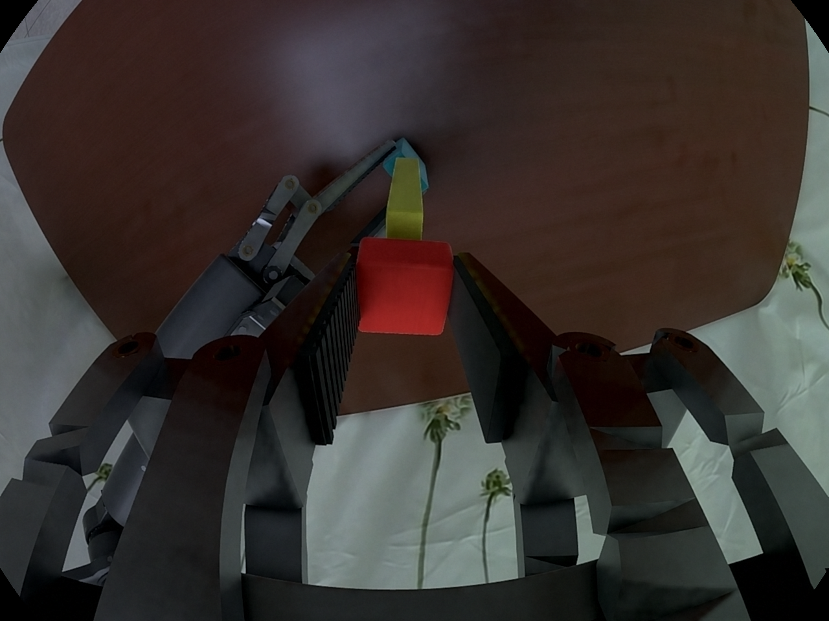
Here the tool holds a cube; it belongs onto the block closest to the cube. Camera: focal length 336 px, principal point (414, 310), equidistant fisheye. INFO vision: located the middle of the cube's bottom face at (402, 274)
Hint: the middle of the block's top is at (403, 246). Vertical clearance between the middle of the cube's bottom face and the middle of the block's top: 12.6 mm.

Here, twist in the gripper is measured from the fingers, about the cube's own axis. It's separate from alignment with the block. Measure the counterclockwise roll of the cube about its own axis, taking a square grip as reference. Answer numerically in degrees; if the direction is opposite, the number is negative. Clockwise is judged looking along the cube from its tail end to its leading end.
-4
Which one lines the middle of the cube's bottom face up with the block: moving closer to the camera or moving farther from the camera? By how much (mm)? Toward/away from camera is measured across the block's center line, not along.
Closer, 4 mm
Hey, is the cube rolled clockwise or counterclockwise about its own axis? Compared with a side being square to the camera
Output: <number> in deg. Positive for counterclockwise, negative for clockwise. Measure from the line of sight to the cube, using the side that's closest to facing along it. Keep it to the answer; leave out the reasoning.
-5
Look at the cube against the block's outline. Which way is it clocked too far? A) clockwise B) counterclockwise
A
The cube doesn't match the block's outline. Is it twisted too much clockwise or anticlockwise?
clockwise
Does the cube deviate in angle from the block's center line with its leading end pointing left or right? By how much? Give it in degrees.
Left, 1 degree
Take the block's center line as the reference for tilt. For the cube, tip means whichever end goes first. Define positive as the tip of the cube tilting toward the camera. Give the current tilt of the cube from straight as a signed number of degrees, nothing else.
5
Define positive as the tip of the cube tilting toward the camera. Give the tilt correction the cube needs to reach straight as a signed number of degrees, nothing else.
-5
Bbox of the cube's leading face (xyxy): [360, 235, 451, 307]
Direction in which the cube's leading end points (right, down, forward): [-0.03, -0.69, 0.73]
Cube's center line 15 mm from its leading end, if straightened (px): (402, 299)
